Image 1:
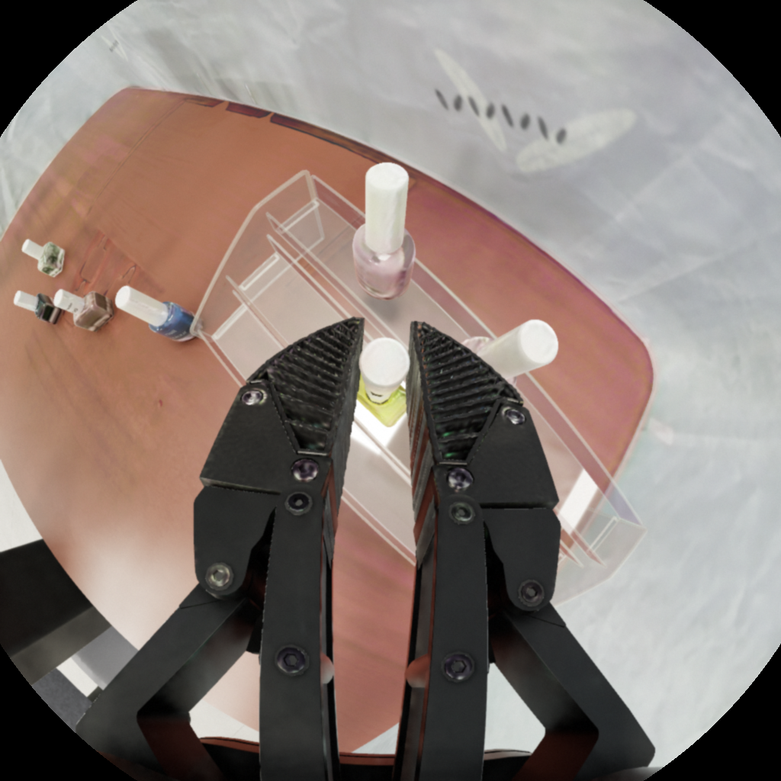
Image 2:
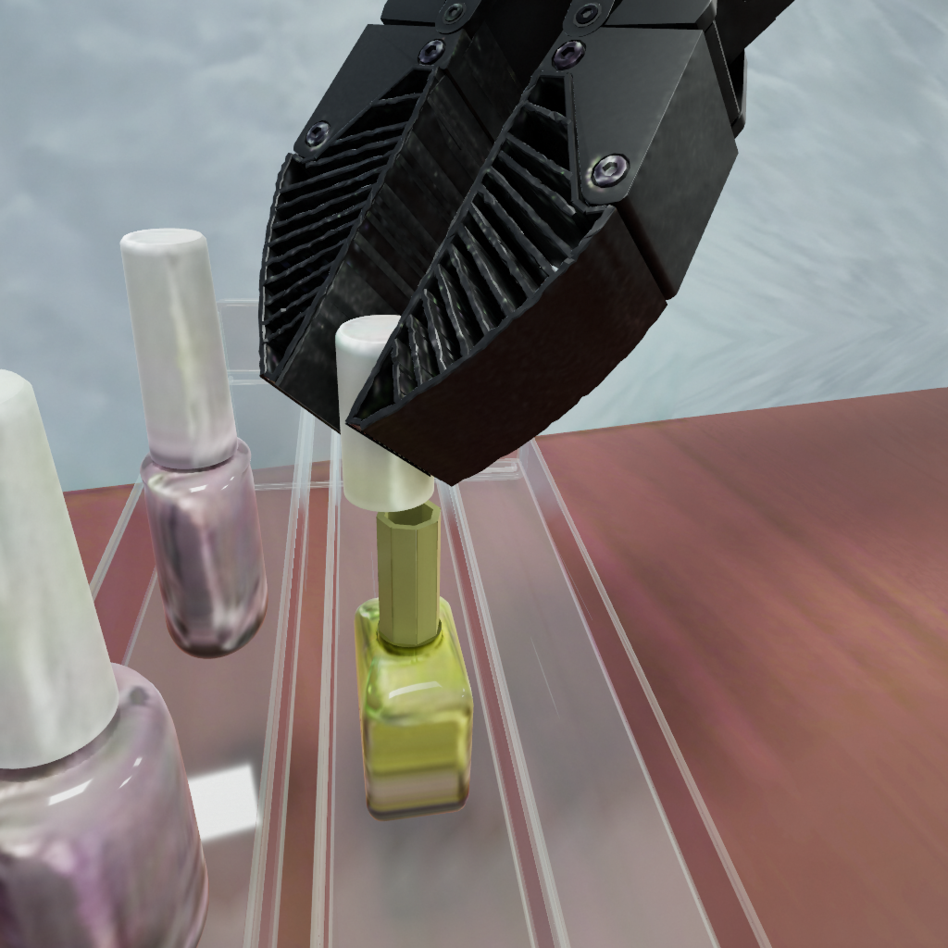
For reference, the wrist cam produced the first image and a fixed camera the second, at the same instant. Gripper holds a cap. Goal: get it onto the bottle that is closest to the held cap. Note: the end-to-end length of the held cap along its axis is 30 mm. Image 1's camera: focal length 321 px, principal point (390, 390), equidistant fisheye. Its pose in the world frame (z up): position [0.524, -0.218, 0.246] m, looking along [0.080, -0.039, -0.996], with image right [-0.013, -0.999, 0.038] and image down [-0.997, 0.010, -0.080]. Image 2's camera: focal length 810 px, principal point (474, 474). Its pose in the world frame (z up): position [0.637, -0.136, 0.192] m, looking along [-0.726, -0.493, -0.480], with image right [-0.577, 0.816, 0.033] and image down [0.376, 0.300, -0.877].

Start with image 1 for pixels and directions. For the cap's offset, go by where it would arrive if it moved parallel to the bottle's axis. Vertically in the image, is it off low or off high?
High
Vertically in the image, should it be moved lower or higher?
Lower
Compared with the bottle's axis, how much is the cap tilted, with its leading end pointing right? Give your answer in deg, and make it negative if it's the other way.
0
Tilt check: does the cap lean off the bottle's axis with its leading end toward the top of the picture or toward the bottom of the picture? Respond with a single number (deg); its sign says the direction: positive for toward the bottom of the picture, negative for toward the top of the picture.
0
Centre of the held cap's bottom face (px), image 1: (382, 374)
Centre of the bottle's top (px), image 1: (379, 385)
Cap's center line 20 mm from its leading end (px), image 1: (383, 366)
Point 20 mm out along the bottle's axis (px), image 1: (379, 380)
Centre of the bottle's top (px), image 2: (408, 512)
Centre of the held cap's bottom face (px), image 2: (389, 488)
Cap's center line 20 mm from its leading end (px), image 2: (385, 385)
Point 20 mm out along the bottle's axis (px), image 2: (408, 414)
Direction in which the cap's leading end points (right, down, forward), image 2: [-0.02, 0.88, 0.48]
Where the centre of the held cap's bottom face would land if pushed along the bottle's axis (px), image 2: (389, 518)
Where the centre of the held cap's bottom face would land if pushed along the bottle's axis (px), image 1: (382, 376)
